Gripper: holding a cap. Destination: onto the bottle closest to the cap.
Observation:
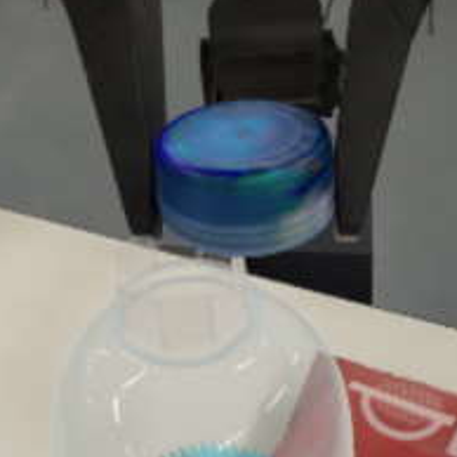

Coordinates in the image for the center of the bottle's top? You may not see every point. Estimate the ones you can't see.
(176, 258)

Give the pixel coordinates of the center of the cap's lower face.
(246, 206)

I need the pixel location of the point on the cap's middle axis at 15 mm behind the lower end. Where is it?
(240, 135)

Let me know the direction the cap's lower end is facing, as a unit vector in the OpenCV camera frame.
[0.12, 0.89, 0.45]

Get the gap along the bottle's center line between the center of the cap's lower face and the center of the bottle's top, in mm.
12 mm

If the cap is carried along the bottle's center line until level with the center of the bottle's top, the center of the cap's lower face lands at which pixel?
(250, 259)

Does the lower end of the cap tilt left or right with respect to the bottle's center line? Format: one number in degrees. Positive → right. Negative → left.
+0.3

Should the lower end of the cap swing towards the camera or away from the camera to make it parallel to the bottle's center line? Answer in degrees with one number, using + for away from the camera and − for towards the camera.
+0.5
